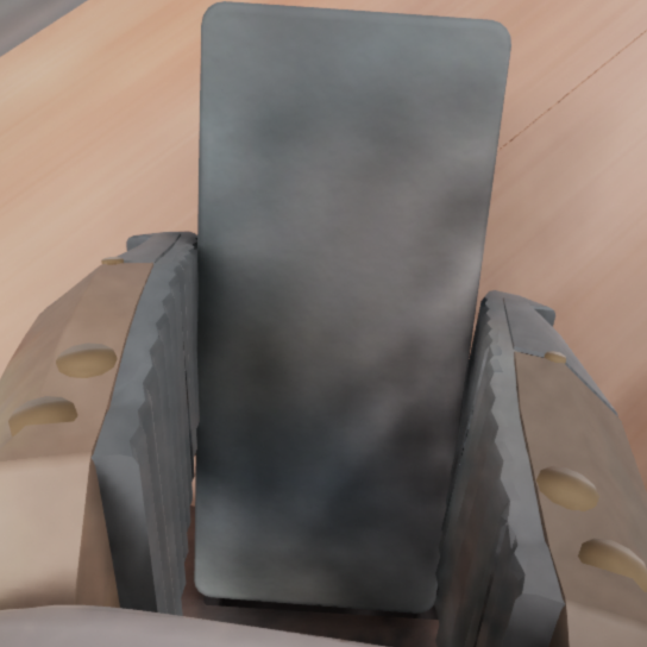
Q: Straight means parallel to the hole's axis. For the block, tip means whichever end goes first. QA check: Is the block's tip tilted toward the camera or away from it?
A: The tip is tilted 5° away from the camera.
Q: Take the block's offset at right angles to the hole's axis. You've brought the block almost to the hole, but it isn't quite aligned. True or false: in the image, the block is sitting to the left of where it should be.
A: True
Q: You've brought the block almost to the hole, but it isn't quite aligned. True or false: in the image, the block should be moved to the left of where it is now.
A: False
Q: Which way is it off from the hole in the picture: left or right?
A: Left
